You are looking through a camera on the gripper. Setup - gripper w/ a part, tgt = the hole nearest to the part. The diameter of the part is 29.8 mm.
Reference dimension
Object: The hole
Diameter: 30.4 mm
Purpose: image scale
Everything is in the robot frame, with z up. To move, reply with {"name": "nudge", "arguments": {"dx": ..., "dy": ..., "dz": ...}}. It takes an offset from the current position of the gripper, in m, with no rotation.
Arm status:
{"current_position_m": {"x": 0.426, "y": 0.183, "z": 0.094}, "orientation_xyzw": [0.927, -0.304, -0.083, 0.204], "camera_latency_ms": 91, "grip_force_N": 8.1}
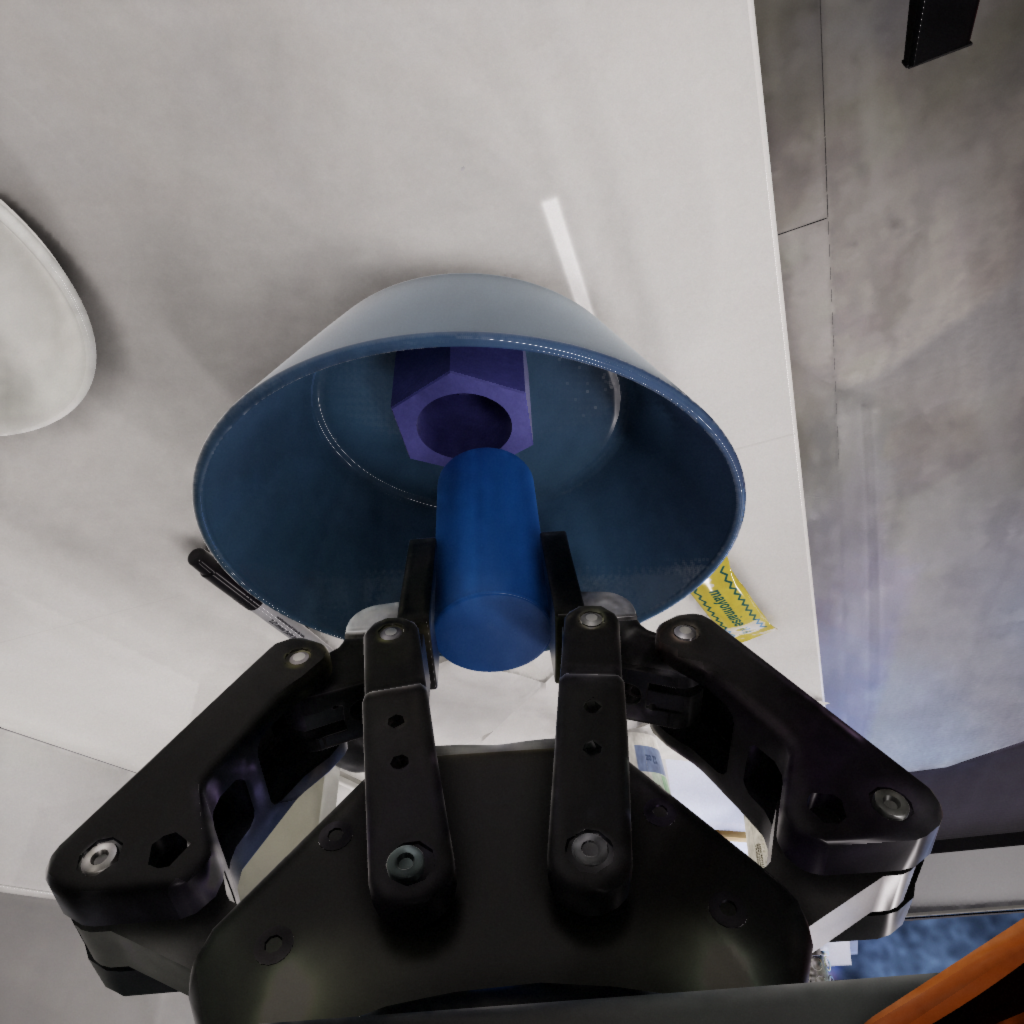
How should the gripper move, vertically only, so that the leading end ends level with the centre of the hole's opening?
{"name": "nudge", "arguments": {"dx": 0.000, "dy": 0.000, "dz": -0.020}}
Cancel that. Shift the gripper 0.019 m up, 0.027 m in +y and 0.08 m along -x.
{"name": "nudge", "arguments": {"dx": -0.080, "dy": 0.027, "dz": 0.019}}
